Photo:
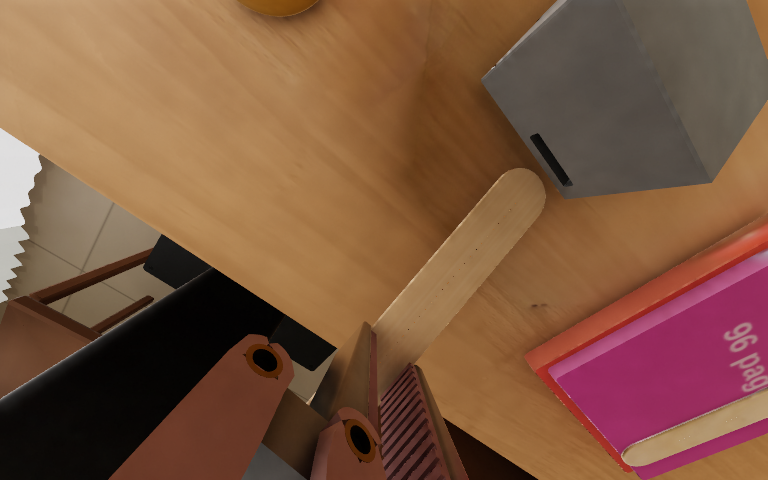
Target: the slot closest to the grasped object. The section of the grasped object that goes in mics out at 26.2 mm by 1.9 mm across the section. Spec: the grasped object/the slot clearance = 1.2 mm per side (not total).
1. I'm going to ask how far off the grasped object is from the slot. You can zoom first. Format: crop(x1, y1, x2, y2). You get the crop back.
crop(330, 80, 650, 400)
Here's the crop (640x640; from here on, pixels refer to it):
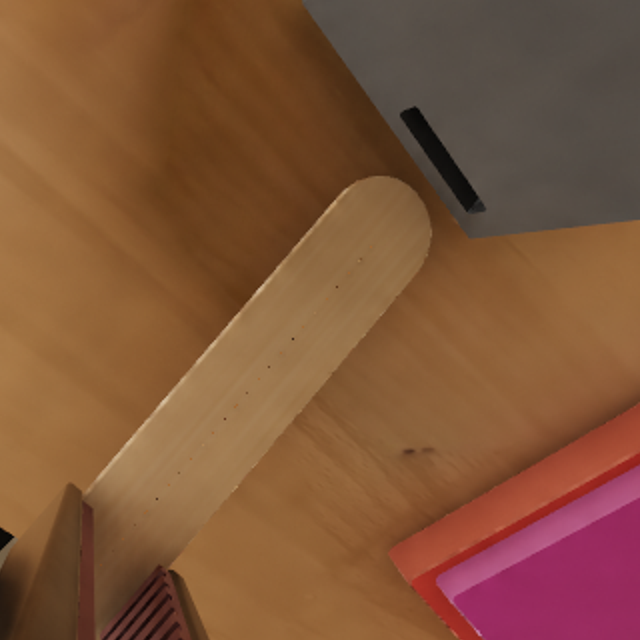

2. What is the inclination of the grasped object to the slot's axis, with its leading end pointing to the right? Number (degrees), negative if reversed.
1

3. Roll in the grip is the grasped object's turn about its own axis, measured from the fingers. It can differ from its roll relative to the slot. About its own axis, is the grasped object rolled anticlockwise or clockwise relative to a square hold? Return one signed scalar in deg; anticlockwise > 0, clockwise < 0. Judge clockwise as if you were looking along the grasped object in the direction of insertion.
-9

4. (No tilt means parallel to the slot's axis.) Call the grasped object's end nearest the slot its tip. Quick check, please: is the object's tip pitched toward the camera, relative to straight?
Yes

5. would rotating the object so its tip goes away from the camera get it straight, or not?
yes

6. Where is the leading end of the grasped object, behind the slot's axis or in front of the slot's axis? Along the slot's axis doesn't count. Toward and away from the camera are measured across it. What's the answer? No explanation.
behind

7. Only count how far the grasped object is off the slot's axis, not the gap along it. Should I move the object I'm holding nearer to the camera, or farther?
I should move it nearer.

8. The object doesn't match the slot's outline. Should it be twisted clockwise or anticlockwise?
clockwise

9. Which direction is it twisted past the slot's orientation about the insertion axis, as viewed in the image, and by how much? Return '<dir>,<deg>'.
counterclockwise,3
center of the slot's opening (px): (443,162)
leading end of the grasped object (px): (414,193)
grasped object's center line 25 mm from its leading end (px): (343,276)
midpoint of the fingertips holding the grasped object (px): (97,573)
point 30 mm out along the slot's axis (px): (359,264)
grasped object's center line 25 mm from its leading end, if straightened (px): (348,272)
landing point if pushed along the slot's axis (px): (423,183)
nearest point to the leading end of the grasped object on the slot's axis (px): (434,174)
